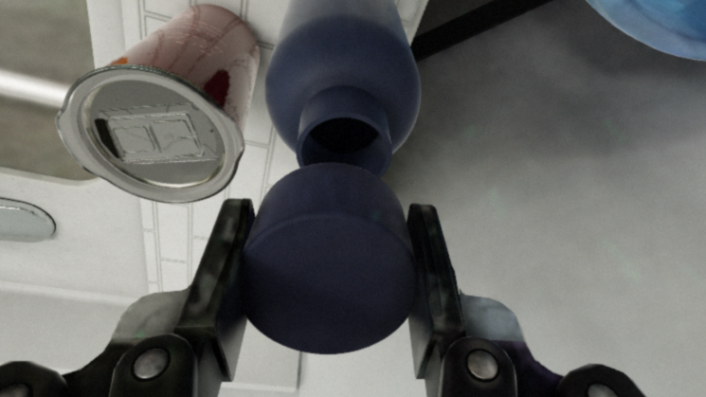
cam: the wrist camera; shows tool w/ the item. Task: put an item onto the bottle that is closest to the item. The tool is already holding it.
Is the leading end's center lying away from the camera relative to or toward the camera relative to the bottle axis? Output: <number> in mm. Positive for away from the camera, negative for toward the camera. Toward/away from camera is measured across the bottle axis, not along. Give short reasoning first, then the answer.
Leading end at [332, 229], bottle at [344, 155]
Gap along the axis ≈ 44.4 mm
Pushed straight on, it lands at [334, 144]
Its miss has a component of 11.1 px toward the camera
Scale that way ≈ 2.23 px/mm
Offset = 11.1 / 2.23 = 5.0 mm
Final answer: -5.0
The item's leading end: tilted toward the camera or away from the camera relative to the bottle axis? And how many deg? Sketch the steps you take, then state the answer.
If it were straight, the item would be seen about 45° from end-on
It's seen about 32° from end-on
Its tail end leans 45 - 32 = 13° toward the camera, so its leading end points away from the camera
Final answer: Away, 13°
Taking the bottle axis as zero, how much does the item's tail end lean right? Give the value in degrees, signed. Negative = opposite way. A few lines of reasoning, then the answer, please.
Leading end at [332, 229]
20 mm back along its center line: [329, 272]
If it were straight, that would be at [331, 285]
The difference has a component of 1.1 px left
At about 4.04 px/mm, that's 1.1 / 4.04 = 0.3 mm
Its tail end leans asin(0.3 / 20) = 1° that way, so its leading end points right
Final answer: -1
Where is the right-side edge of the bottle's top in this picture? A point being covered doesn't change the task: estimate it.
[392, 156]
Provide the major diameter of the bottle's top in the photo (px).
97 px
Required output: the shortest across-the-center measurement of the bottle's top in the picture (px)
79 px
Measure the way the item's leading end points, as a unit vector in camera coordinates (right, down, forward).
[-0.06, -0.49, 0.87]
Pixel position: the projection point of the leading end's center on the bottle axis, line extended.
[345, 240]
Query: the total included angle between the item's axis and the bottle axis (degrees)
13°
